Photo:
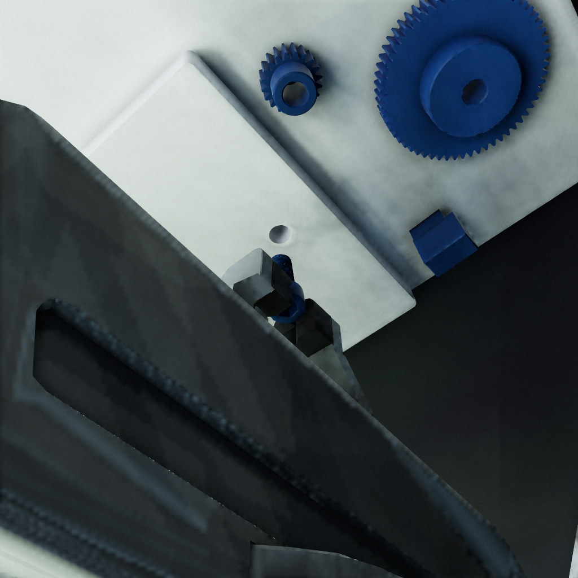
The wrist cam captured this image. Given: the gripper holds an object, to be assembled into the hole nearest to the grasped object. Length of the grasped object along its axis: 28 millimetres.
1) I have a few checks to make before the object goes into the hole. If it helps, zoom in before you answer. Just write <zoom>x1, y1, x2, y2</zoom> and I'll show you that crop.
<zoom>210, 180, 330, 300</zoom>
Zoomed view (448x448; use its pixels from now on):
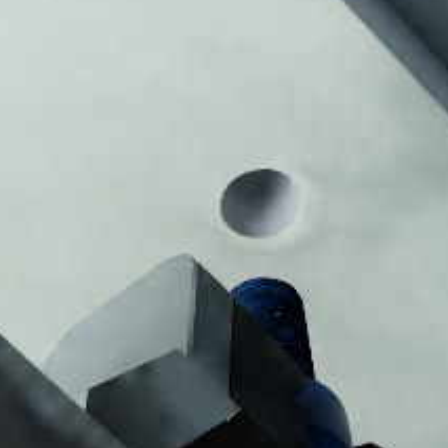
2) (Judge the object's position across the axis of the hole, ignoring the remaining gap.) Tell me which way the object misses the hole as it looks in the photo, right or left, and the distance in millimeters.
Left, 1.8 millimeters
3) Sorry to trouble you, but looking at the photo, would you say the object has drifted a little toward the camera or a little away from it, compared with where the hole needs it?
toward
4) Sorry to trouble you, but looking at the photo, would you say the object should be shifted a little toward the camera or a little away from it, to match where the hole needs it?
away
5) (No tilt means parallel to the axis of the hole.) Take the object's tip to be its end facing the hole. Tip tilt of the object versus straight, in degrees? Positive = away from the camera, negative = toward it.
+5°
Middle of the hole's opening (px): [261, 204]
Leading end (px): [262, 308]
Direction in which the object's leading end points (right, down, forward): [-0.08, -0.57, 0.82]
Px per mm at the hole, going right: 9.0
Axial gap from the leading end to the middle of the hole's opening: 30.0 mm
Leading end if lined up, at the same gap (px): [292, 372]
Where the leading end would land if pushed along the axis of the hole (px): [234, 143]
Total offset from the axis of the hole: 8.6 mm
